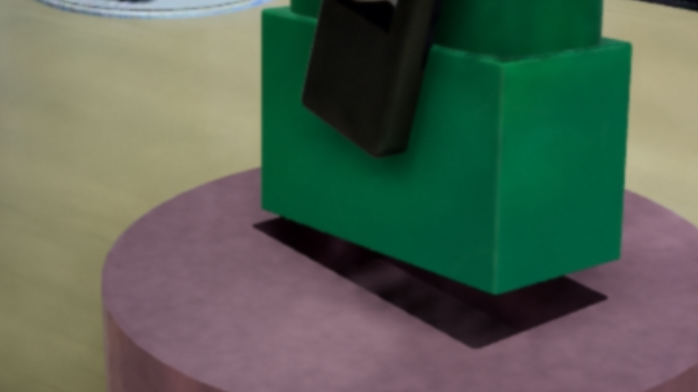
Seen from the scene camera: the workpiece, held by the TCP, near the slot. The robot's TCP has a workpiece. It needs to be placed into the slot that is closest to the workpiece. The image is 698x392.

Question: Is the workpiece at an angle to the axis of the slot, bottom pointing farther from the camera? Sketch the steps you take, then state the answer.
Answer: Bottom at [433, 232]
30 mm back along its center line: [437, 68]
If it were straight, that would be at [438, 73]
The difference has a component of 5.8 px farther from the camera
At about 1.74 px/mm, that's 5.8 / 1.74 = 3.3 mm
Its upper end leans asin(3.3 / 30) = 6° that way, so its bottom points closer to the camera
Final answer: No
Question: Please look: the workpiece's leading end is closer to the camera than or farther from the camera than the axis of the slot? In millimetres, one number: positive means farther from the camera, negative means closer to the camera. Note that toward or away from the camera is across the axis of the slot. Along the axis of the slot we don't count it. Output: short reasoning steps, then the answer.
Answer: Bottom at [433, 232], slot at [422, 260]
Gap along the axis ≈ 5.8 mm
Pushed straight in, it lands at [432, 261]
Its miss has a component of 1.5 px closer to the camera
Scale that way ≈ 2.29 px/mm
Offset = 1.5 / 2.29 = 0.7 mm
Final answer: -0.7
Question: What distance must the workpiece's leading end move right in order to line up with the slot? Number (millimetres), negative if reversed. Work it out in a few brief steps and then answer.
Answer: Bottom at [433, 232], slot at [422, 260]
Gap along the axis ≈ 5.8 mm
Pushed straight in, it lands at [432, 261]
Its miss has a component of 9.8 px right
Scale that way ≈ 5.52 px/mm
Offset = 9.8 / 5.52 = 1.8 mm
Final answer: -1.8
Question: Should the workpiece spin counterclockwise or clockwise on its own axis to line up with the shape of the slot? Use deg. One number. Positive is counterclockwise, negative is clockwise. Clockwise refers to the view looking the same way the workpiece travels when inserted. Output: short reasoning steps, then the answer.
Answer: Across its bottom, its midline runs from [367, 248] to [494, 217]
Matched to the slot, that would run from [365, 248] to [496, 217]
So it's rolled about 2° counterclockwise
Final answer: -2
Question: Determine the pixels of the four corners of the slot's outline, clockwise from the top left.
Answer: [249, 225], [380, 188], [610, 297], [475, 350]
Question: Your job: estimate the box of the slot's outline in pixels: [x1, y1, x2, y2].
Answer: [249, 188, 610, 350]
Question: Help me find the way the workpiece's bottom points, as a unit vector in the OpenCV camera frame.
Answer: [-0.03, 0.97, 0.24]
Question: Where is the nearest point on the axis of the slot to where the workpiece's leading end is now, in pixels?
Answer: [423, 230]
